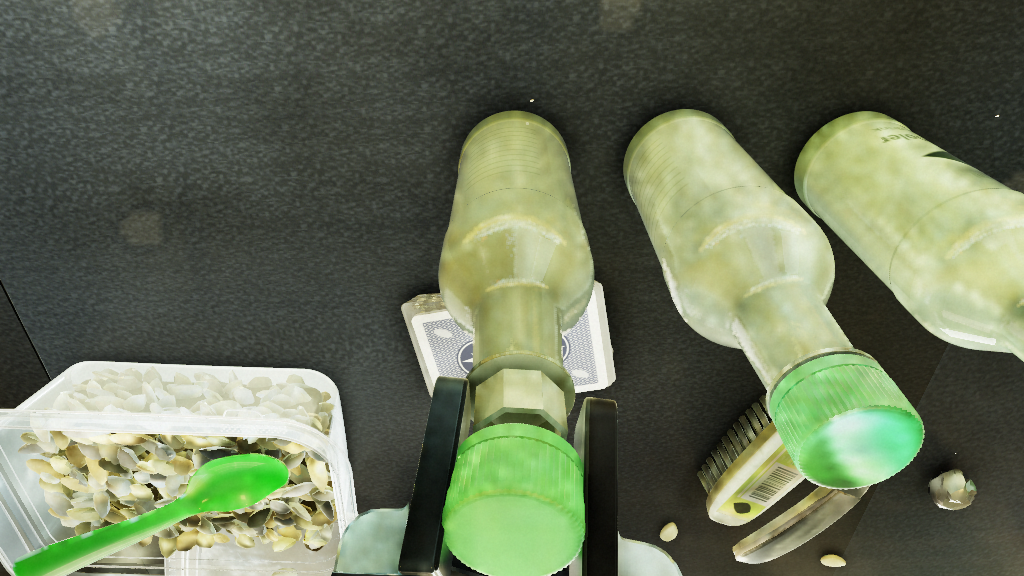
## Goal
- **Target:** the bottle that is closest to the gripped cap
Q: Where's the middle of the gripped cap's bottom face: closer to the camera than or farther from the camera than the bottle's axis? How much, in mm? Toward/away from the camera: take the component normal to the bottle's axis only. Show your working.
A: Leading end at (518, 471), bottle at (518, 442)
Gap along the axis ≈ 7.8 mm
Pushed straight on, it lands at (517, 442)
Its miss has a component of 0.4 px closer to the camera
Scale that way ≈ 3.36 px/mm
Offset = 0.4 / 3.36 = 0.1 mm
Answer: closer, 0.1 mm

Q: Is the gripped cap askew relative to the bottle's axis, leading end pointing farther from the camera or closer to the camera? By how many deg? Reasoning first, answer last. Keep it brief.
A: If it were straight, the gripped cap would be seen about 49° from end-on
It's seen about 47° from end-on
Its tail end leans 49 - 47 = 2° closer to the camera, so its leading end points farther from the camera
Answer: farther, 2°
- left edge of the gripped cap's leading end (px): (453, 468)
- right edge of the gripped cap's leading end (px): (583, 474)
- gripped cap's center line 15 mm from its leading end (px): (512, 535)
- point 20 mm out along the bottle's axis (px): (520, 524)
